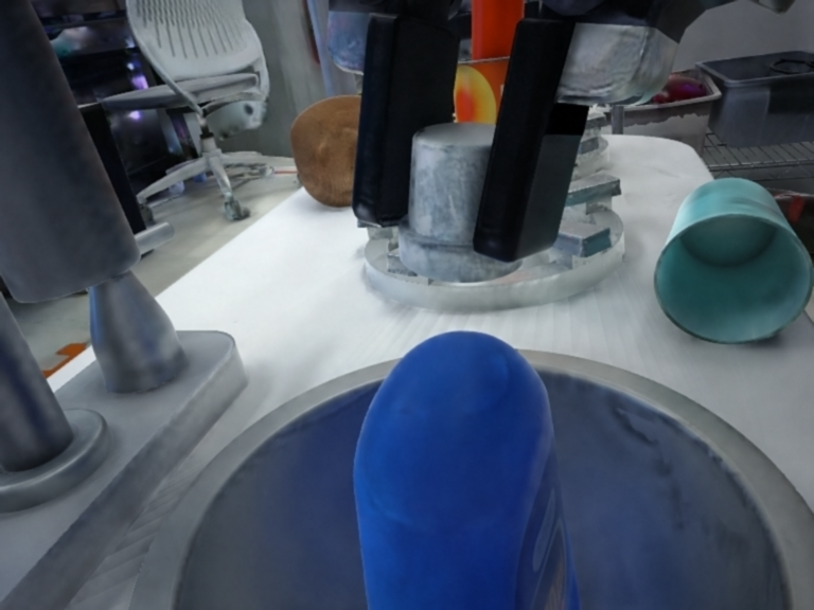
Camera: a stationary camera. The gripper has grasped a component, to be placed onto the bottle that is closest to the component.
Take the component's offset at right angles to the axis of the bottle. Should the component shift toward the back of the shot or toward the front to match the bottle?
Toward the front
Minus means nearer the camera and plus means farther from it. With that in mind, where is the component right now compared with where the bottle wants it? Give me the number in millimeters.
+1.1 mm
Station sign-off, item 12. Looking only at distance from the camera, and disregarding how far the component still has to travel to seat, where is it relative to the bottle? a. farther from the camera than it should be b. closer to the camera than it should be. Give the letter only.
a
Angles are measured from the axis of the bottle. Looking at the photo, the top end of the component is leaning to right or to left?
right
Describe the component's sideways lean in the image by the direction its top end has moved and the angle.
Right, 7.0°
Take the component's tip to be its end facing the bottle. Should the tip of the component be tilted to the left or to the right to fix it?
The tip should be tilted to the right.
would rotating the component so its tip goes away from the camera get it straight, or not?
no
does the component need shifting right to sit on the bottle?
no
